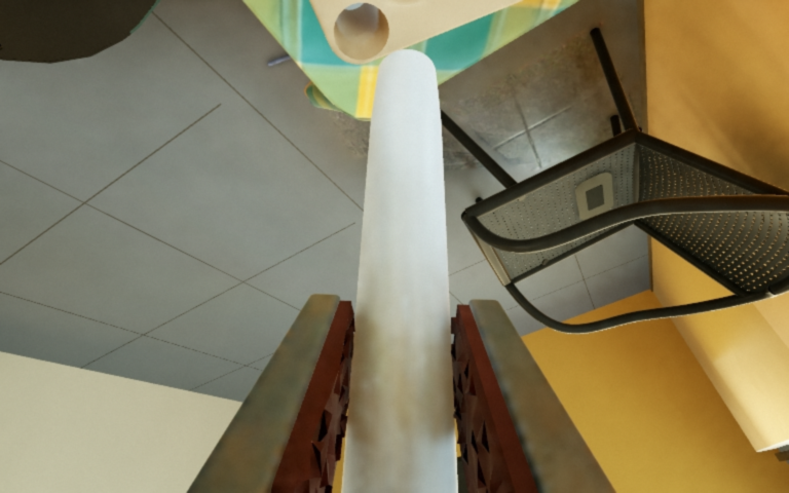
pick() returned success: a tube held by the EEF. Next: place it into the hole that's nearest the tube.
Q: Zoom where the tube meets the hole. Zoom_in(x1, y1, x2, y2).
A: zoom_in(270, 0, 570, 300)
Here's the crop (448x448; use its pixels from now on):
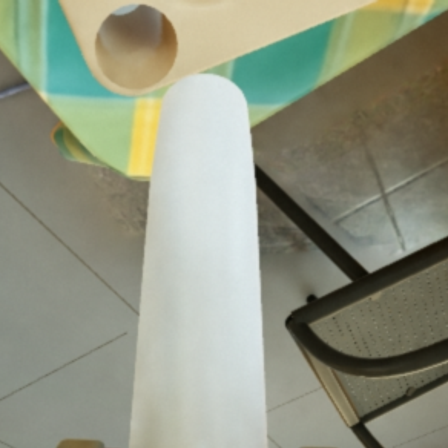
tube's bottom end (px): (203, 110)
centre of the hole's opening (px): (136, 48)
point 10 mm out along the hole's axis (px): (143, 74)
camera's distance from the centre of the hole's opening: 13.5 cm
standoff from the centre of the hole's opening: 23.8 mm
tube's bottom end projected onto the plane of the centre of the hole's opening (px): (180, 45)
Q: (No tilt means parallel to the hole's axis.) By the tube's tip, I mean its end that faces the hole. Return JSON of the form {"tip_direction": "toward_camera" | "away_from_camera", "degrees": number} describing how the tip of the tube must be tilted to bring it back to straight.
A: {"tip_direction": "away_from_camera", "degrees": 5}
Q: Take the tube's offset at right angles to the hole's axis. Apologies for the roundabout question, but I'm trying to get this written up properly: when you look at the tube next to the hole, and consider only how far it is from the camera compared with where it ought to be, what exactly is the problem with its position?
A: It's too far from the camera
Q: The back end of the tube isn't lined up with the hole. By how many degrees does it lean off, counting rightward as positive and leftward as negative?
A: -14°
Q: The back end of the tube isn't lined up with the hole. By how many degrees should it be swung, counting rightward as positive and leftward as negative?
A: +14°
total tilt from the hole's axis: 14°
